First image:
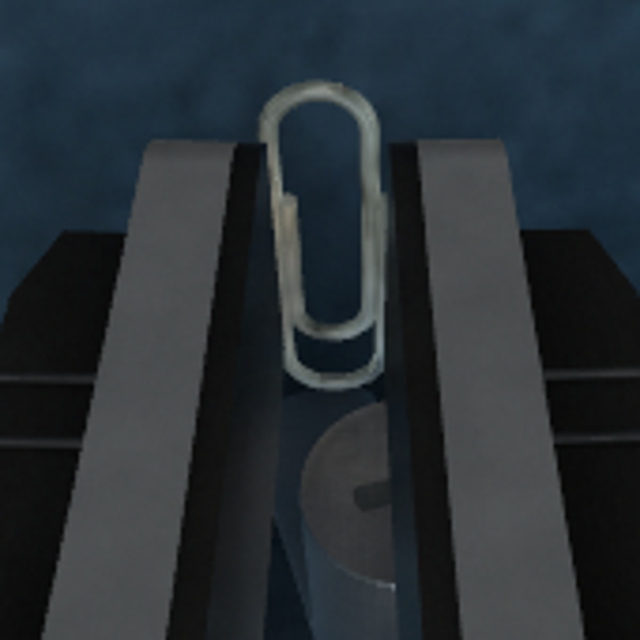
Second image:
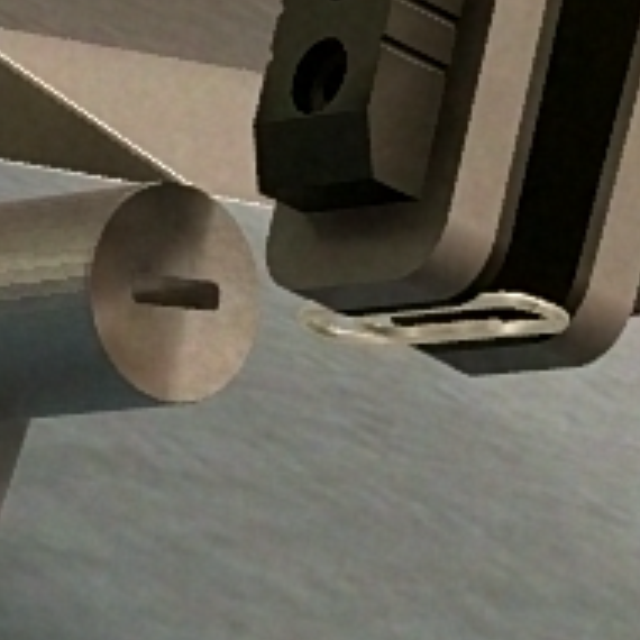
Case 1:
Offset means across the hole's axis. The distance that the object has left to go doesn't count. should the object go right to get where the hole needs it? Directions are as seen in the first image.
yes
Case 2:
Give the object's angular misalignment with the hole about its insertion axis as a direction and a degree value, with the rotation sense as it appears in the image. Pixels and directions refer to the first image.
clockwise 15 deg
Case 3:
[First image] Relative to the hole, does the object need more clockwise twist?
No.
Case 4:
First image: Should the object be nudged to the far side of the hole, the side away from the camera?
No
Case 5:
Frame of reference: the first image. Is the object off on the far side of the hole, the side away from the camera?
Yes
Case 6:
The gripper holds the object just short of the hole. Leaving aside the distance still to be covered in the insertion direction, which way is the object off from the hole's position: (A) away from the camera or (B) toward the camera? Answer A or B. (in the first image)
A
